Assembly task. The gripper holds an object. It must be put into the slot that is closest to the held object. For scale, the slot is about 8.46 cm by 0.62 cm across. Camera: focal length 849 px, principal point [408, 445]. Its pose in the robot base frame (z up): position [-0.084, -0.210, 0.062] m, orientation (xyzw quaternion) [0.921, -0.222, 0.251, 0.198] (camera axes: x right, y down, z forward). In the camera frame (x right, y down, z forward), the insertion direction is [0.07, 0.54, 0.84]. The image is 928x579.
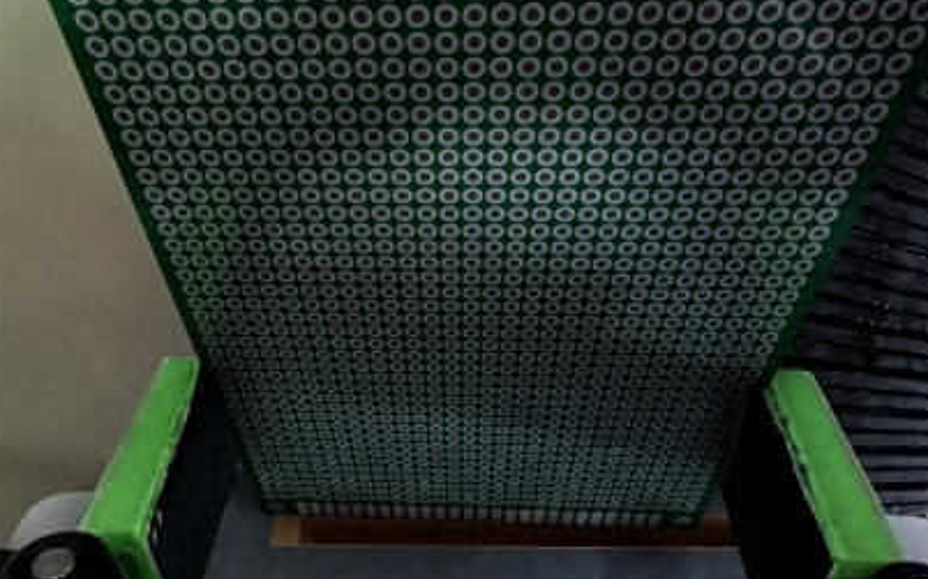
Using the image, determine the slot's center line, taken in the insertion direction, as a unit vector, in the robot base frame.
[0.09, -0.87, -0.49]
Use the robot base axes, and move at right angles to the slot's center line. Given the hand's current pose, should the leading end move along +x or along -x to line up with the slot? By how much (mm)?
+x, 6 mm
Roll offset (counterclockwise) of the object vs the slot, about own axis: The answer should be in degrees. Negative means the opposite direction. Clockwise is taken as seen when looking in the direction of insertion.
-1
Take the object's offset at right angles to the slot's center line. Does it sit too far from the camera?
Yes.
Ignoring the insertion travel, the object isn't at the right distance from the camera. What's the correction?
Bring it closer to the camera.
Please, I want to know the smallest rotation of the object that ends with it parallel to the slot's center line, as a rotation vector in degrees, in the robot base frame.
[-1, 0, 0]
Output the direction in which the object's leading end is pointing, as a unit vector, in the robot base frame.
[0.08, -0.86, -0.50]
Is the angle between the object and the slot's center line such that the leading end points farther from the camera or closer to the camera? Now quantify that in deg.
0°
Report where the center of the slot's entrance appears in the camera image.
[526, 531]
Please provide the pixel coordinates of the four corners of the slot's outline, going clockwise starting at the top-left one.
[302, 515], [758, 517], [765, 548], [298, 544]
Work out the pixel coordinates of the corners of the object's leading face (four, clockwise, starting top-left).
[264, 507], [695, 521], [696, 529], [263, 514]
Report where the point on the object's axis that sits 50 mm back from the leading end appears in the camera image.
[480, 345]
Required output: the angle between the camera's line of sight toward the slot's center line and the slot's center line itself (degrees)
27°
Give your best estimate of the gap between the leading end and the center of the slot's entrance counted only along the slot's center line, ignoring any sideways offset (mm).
1 mm
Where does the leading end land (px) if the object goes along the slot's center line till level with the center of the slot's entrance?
[475, 521]
